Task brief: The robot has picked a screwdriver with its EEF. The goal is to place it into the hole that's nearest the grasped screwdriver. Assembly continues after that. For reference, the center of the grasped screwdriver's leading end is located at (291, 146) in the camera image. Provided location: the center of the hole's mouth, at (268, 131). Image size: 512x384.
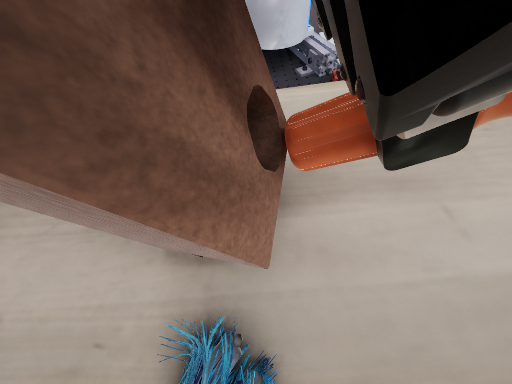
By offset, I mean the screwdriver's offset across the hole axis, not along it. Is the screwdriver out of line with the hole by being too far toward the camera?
No
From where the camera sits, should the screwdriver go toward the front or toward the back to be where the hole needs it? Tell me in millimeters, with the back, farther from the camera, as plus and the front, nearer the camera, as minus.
-18.8 mm
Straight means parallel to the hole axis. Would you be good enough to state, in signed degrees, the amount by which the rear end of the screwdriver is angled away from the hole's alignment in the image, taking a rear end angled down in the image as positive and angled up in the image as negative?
-7°
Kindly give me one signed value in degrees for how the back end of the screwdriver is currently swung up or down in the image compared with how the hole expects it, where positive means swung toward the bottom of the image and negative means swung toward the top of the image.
-7°
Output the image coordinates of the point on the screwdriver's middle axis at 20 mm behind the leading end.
(332, 134)
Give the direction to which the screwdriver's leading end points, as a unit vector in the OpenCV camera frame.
[-0.87, 0.17, 0.47]
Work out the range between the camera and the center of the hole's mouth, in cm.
7.4 cm
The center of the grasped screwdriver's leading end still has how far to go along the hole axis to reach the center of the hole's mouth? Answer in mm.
3.9 mm
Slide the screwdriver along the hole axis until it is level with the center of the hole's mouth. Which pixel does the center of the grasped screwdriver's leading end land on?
(283, 148)
